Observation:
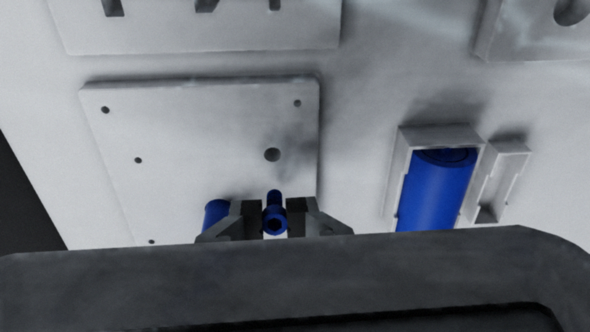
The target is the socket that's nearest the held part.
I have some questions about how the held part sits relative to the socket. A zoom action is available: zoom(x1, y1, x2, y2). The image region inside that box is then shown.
zoom(200, 130, 330, 260)
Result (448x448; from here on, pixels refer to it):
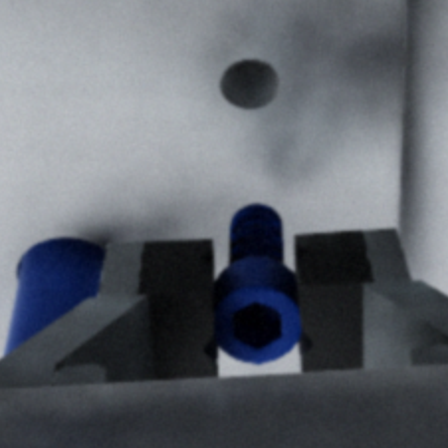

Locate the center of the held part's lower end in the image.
(256, 225)

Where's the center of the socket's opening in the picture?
(250, 85)

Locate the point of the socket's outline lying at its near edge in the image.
(250, 60)

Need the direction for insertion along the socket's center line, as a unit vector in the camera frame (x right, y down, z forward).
[-0.06, -0.59, 0.81]

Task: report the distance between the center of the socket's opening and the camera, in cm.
19.2 cm

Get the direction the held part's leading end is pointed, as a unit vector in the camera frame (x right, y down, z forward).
[-0.06, -0.41, 0.91]

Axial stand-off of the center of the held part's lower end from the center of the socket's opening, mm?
9.4 mm

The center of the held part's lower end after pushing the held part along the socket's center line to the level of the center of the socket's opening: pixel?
(255, 186)

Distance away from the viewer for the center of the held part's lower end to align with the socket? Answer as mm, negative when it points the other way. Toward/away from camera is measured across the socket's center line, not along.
-19.8

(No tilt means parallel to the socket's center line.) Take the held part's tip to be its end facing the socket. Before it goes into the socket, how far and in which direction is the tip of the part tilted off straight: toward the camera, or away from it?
12° away from the camera

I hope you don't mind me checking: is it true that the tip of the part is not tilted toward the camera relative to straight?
Yes
